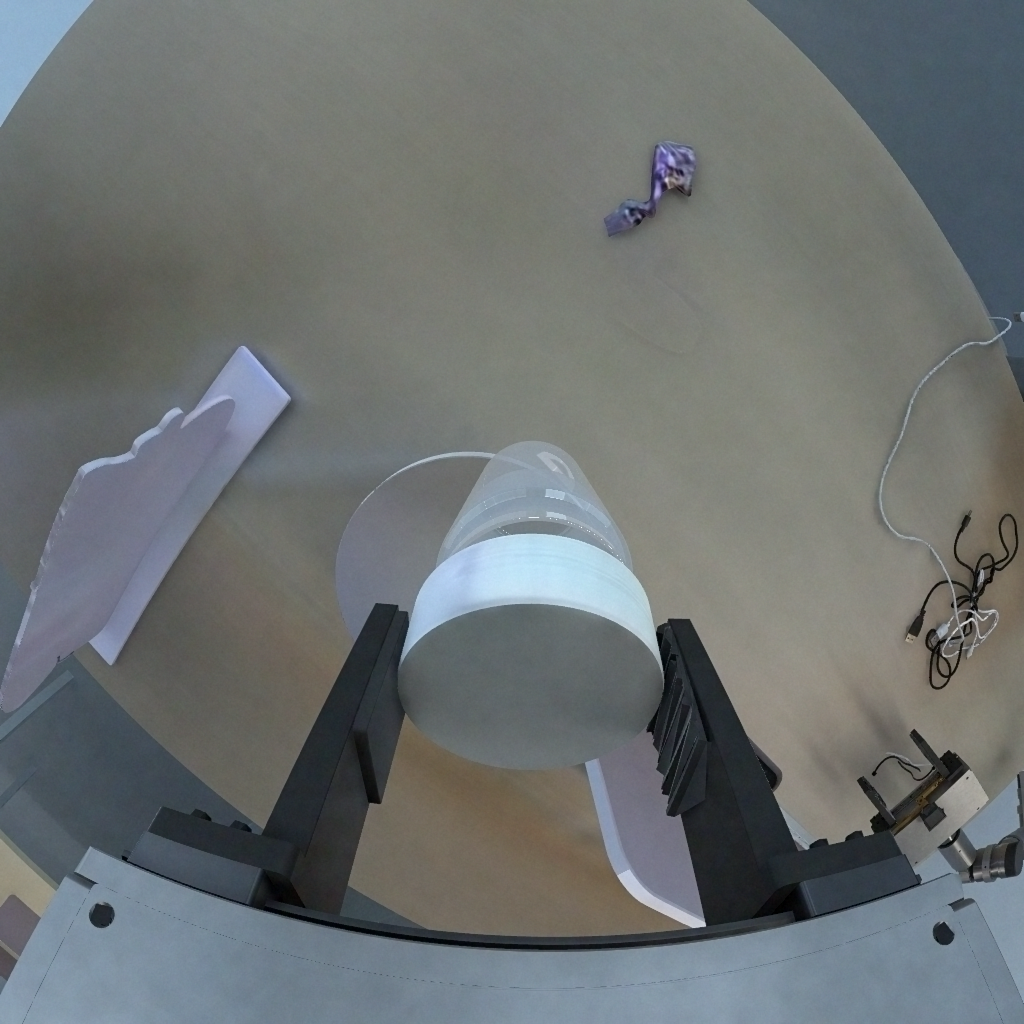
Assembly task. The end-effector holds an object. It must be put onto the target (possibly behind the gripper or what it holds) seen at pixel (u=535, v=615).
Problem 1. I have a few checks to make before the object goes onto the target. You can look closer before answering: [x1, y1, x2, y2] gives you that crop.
[420, 390, 760, 730]
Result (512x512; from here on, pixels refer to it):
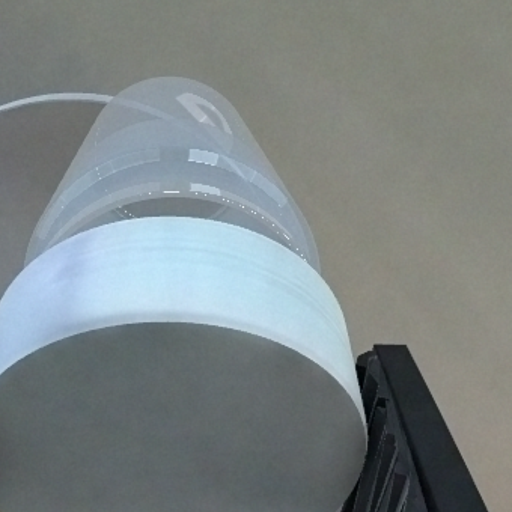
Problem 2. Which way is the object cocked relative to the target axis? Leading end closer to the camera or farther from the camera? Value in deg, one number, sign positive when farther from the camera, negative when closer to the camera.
-15.2
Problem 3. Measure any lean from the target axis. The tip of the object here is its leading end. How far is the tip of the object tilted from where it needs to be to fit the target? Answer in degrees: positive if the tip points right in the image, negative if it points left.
+1.6°
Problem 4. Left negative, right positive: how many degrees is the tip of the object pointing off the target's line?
1.6°
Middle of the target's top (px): x=173, y=339
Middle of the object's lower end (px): x=168, y=364
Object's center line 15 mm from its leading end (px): x=168, y=422
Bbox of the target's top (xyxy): [18, 190, 325, 463]
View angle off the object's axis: 44.1 degrees
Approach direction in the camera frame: [0.02, -0.27, 0.96]
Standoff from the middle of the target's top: 11.5 mm
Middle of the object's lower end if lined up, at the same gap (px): x=174, y=366
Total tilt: 15.3 degrees
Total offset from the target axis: 1.2 mm
